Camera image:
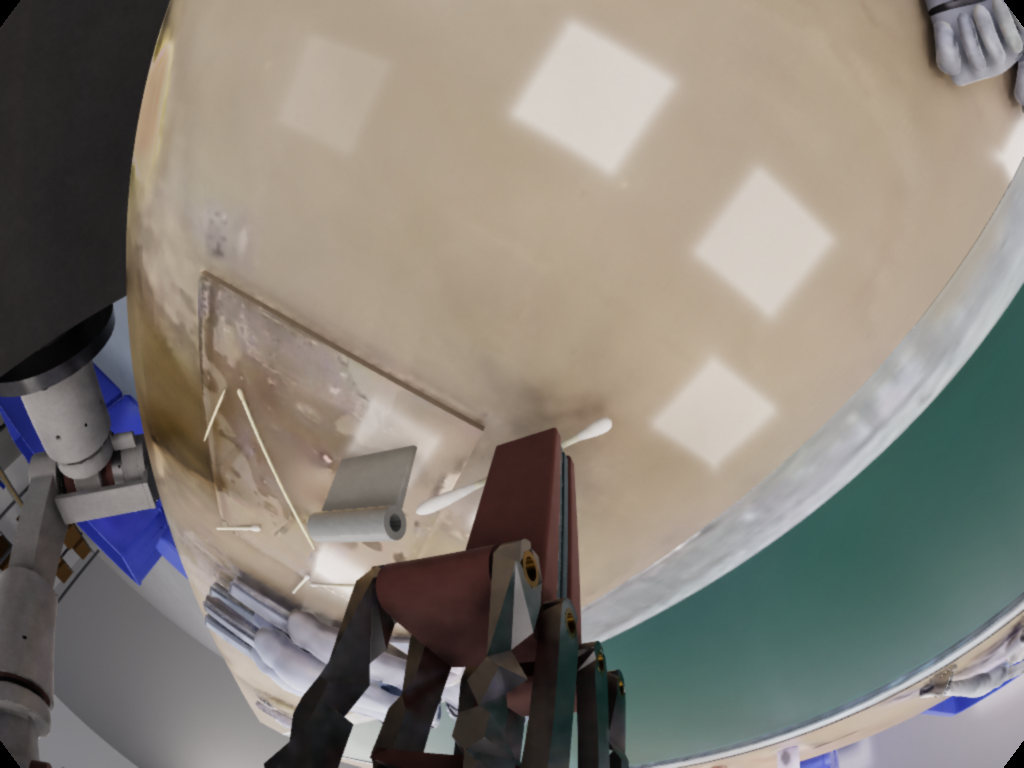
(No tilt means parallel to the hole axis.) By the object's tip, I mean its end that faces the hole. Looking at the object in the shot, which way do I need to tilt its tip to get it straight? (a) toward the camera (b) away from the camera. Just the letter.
b
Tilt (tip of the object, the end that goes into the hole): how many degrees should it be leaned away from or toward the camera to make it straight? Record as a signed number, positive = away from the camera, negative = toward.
15°
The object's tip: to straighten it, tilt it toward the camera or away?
Away, by 15°.
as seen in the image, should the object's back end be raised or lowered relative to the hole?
it should be lowered.
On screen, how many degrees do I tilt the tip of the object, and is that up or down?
17°, up
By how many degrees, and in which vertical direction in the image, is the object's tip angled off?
17° down
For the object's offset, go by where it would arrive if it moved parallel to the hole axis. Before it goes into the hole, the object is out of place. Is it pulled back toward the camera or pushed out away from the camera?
Pushed out
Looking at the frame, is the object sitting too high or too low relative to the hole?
Too high
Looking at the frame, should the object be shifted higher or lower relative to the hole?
Lower
